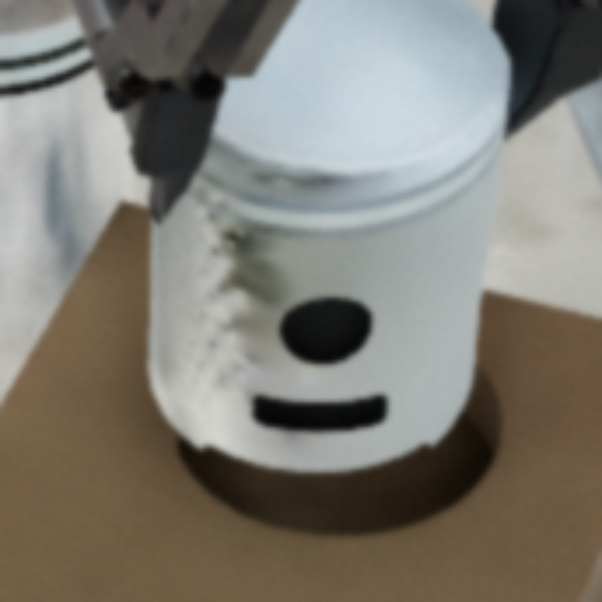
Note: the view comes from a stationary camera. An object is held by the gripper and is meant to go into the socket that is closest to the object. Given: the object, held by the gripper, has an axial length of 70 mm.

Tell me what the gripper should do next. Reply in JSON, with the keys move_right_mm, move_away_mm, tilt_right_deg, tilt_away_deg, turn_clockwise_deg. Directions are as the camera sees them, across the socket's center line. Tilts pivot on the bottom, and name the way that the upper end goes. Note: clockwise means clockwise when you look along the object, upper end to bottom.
{"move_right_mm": 4.9, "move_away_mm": -7.8, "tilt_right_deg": -1, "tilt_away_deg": 1, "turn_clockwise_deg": 0}
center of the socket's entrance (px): [335, 419]
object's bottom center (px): [309, 370]
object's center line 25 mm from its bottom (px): [317, 259]
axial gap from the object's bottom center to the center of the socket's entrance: 4.2 mm
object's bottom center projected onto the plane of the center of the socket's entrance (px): [308, 388]
